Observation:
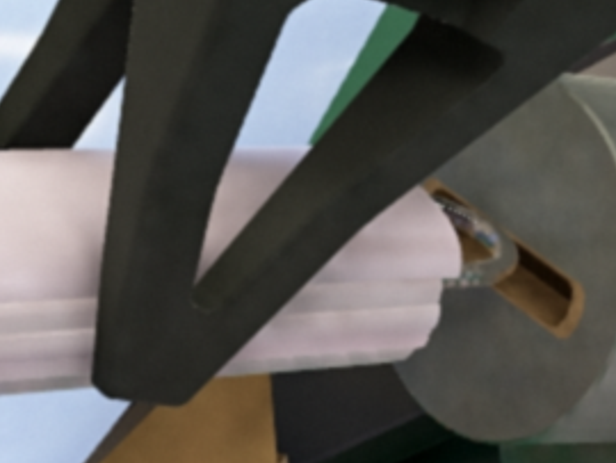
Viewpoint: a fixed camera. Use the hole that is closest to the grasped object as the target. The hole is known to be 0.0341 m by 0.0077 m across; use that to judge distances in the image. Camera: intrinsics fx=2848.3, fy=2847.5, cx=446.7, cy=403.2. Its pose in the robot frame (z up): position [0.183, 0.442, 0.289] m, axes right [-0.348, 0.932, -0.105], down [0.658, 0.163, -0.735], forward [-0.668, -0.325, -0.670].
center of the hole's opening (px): [495, 256]
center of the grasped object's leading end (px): [491, 228]
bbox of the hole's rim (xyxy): [418, 182, 577, 333]
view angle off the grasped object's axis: 45°
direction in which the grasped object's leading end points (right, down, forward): [0.72, -0.08, 0.69]
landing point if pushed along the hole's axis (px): [494, 229]
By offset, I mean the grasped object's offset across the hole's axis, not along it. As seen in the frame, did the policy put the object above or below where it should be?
Above
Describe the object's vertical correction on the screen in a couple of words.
Move it down
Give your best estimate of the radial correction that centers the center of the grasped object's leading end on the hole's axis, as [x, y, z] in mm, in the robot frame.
[2.7, 0.8, -2.9]
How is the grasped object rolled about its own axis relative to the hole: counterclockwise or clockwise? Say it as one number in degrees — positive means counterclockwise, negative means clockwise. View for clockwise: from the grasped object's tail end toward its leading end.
+2
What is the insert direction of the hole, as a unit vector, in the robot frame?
[-0.72, 0.44, -0.54]
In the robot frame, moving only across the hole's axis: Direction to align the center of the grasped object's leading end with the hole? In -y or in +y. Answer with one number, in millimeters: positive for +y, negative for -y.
+0.8
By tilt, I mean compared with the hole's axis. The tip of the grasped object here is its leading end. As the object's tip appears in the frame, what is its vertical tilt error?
Tip tilted up
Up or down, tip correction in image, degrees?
Down 4°
